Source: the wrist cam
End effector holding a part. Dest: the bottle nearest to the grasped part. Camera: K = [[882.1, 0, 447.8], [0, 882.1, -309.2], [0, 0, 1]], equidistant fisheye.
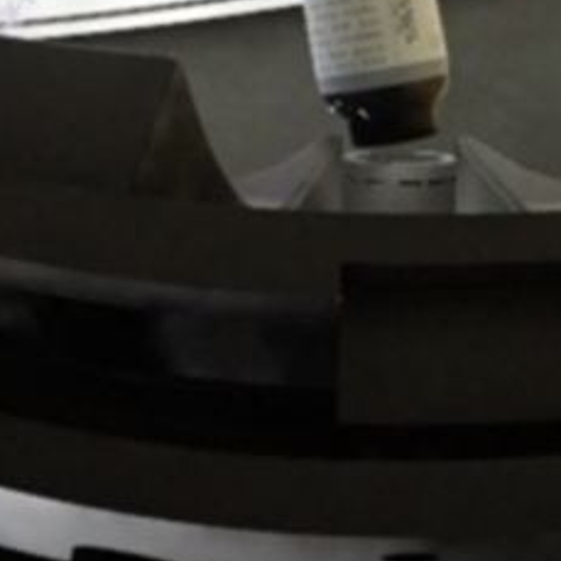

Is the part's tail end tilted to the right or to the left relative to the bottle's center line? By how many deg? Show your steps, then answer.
Leading end at (399, 157)
10 mm back along its center line: (398, 209)
If it were straight, that would be at (409, 208)
The difference has a component of 11.0 px to the left
At about 5.51 px/mm, that's 11.0 / 5.51 = 2.0 mm
Its tail end leans asin(2.0 / 10) = 12° that way, so its leading end points to the right
=> left, 12 degrees
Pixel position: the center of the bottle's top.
(396, 139)
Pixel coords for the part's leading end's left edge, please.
(340, 155)
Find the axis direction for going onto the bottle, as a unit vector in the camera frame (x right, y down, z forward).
[-0.19, -0.91, 0.37]
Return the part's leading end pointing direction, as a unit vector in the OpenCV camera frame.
[0.01, -0.92, 0.39]
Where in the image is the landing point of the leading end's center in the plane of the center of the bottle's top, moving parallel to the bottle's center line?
(395, 139)
